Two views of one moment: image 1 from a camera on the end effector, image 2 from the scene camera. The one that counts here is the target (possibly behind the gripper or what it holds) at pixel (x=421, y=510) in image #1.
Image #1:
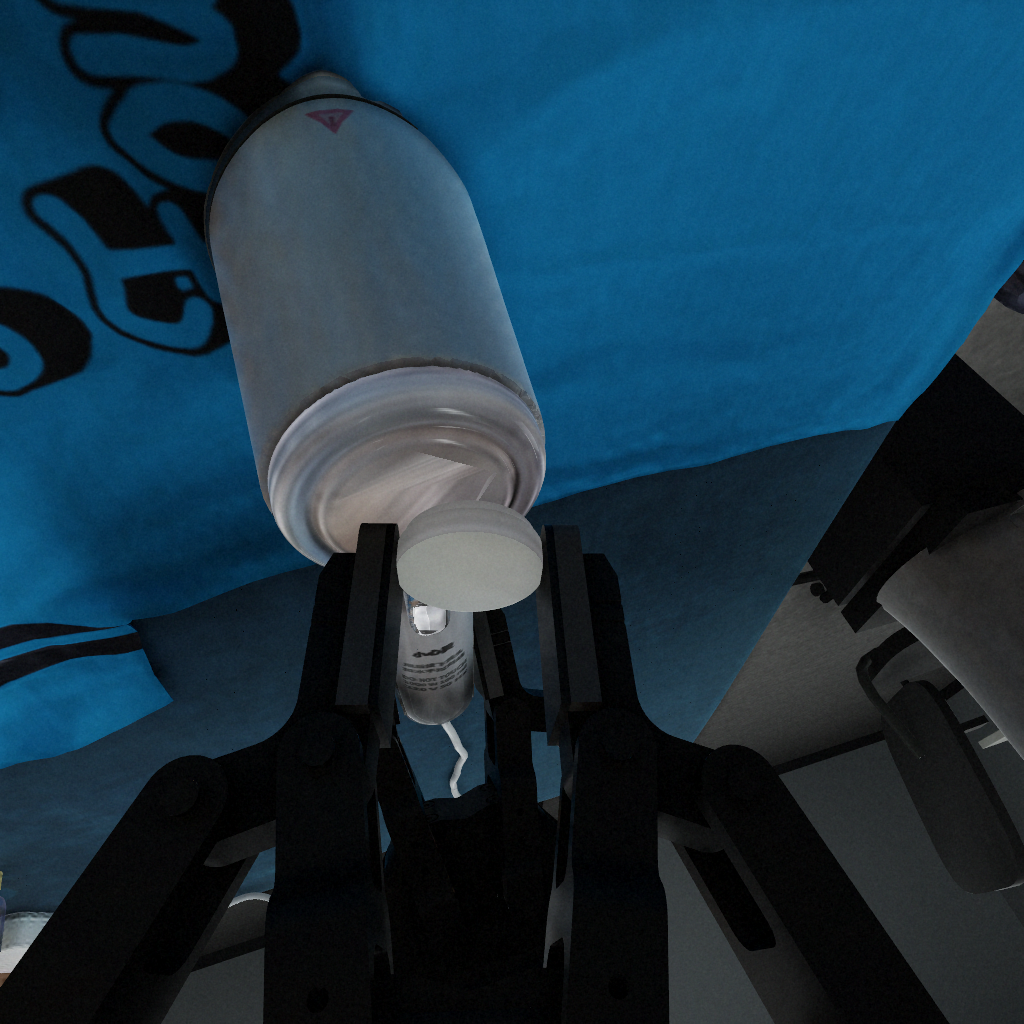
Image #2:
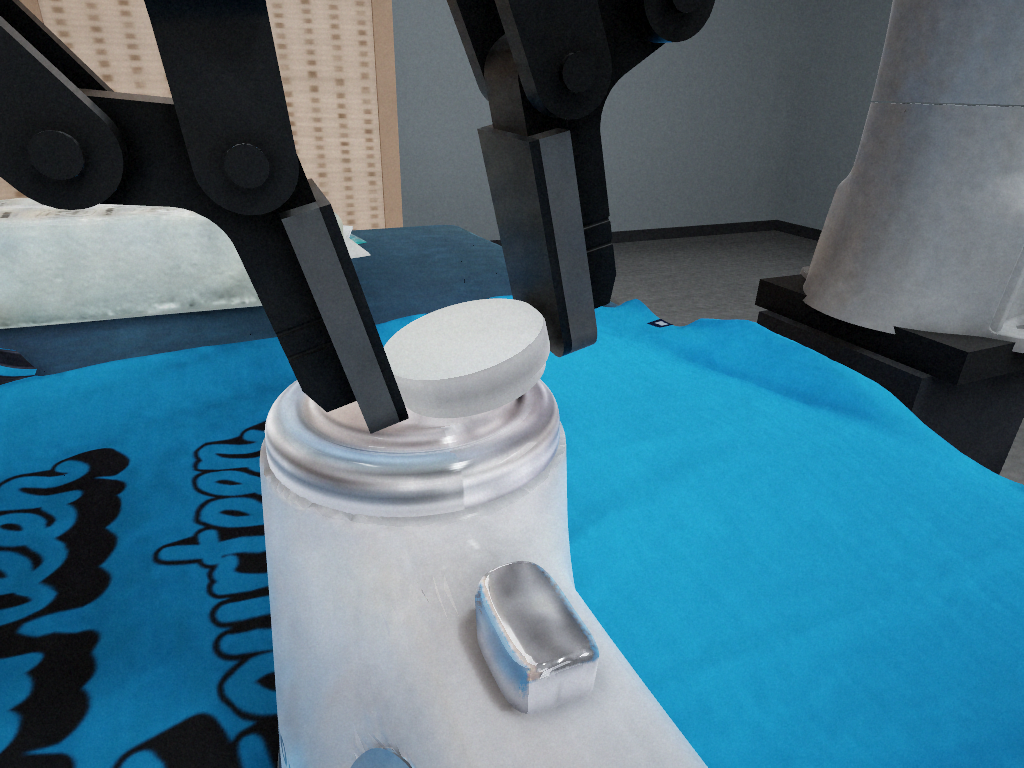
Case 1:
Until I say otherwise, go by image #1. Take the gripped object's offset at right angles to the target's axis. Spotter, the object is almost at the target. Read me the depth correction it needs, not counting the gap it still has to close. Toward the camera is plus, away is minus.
+8.8 mm

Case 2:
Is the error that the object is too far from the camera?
Yes

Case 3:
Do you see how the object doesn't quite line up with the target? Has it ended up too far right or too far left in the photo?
It's ended up too far right.

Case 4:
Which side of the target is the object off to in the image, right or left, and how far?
Right, 7.7 mm

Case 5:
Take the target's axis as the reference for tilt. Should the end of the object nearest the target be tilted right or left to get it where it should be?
left

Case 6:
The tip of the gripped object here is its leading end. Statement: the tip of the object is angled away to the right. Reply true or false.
true

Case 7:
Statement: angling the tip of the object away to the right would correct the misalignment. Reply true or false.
false

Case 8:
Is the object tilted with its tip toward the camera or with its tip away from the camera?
It's tilted 2° with its tip away from the camera.

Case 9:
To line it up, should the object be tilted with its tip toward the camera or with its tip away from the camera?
Tilt it 2° with its tip toward the camera.
